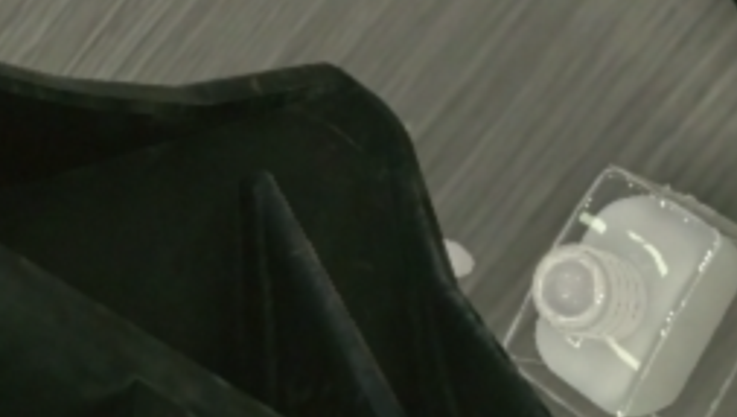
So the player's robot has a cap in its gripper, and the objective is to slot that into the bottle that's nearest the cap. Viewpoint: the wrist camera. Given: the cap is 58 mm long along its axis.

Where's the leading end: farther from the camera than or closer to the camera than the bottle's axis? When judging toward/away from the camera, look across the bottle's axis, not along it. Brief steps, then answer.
Leading end at (466, 264), bottle at (567, 287)
Gap along the axis ≈ 23.7 mm
Pushed straight in, it lands at (552, 285)
Its miss has a component of 15.2 px farther from the camera
Scale that way ≈ 7.11 px/mm
Offset = 15.2 / 7.11 = 2.1 mm
Answer: Farther

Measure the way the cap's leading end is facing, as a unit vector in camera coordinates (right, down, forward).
[0.69, 0.33, 0.65]

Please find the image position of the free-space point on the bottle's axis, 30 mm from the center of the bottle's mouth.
(457, 260)
